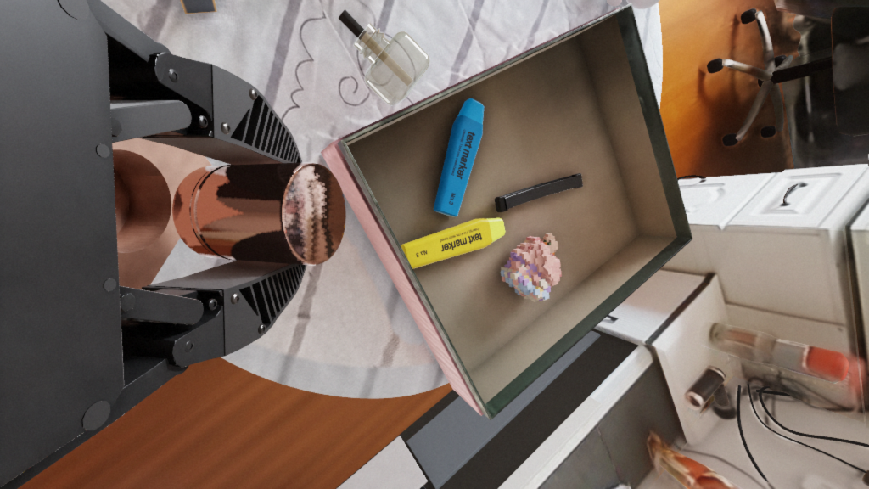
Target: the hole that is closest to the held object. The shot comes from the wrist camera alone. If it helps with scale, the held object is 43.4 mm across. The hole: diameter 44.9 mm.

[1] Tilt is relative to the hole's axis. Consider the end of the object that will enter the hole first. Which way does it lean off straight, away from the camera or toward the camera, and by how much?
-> Away from the camera, 11°

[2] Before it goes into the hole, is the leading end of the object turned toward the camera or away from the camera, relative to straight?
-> away

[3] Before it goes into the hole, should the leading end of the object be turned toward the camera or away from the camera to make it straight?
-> toward

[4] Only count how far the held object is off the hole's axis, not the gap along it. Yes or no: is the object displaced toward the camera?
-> No

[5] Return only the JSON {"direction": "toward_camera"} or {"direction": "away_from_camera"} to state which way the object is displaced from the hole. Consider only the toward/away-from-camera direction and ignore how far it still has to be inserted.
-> {"direction": "away_from_camera"}

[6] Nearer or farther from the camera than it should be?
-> farther

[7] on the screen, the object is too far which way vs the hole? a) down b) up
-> a

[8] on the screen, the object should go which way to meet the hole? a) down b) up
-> b

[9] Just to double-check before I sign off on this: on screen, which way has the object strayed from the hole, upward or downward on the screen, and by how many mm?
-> Downward, 3.1 mm
